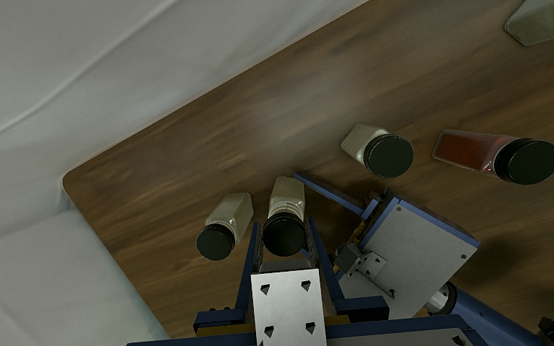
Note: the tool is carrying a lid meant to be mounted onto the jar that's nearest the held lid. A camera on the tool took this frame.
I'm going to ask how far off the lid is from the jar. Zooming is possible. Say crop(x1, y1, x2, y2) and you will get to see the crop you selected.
crop(250, 180, 350, 280)
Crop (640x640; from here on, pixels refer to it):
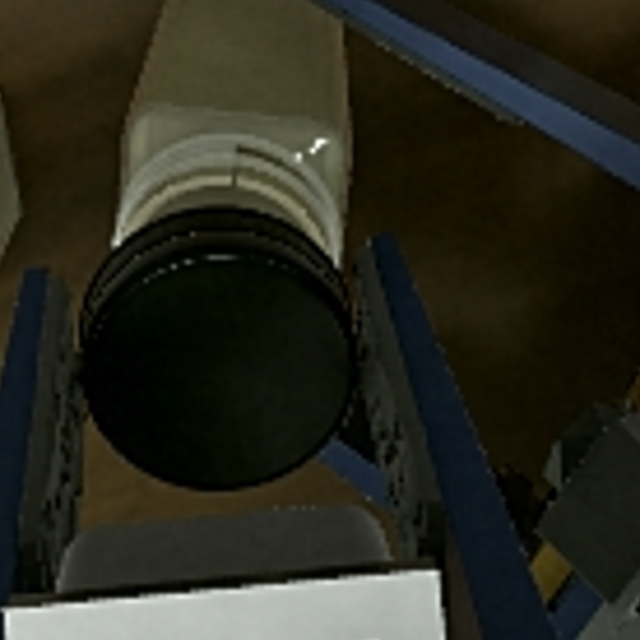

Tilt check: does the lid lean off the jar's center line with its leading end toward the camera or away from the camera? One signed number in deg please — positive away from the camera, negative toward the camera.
1

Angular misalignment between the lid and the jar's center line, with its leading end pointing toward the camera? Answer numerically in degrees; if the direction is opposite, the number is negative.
-1

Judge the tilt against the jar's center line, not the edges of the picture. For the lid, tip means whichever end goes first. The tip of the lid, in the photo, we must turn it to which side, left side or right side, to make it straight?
right

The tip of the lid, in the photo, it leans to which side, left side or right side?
left

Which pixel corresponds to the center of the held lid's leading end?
(216, 328)

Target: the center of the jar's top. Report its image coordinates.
(223, 274)

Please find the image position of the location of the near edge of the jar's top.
(235, 174)

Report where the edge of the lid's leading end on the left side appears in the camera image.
(79, 318)

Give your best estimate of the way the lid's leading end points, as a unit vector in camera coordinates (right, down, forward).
[-0.02, -0.27, 0.96]

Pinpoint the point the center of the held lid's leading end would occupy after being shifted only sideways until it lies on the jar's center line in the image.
(216, 332)

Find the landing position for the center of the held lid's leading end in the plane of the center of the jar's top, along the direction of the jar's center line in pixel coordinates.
(223, 270)

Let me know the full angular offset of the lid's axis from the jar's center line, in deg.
7°
